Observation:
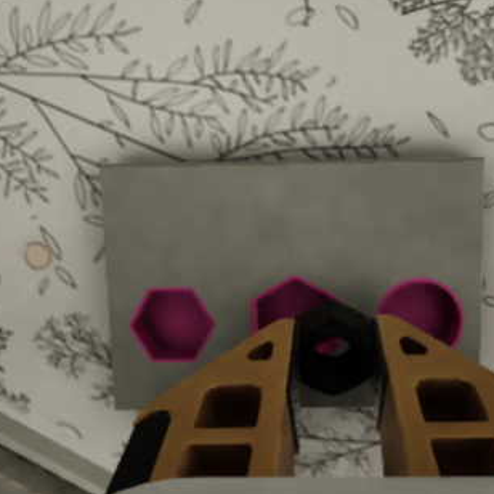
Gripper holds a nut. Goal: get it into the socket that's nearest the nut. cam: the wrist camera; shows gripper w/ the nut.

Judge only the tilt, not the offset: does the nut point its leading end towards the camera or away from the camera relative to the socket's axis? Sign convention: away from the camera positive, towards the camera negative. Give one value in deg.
-11
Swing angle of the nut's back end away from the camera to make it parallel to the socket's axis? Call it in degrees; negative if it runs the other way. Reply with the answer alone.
-11
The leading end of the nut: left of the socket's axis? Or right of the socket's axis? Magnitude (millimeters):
right, 8.9 mm
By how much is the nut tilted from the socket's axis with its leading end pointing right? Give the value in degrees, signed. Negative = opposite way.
0
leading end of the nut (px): [331, 335]
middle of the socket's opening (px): [295, 323]
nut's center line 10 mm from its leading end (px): [332, 359]
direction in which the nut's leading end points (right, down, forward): [0.01, -0.30, 0.95]
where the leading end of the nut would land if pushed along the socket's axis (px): [330, 322]
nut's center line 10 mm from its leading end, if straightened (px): [332, 351]
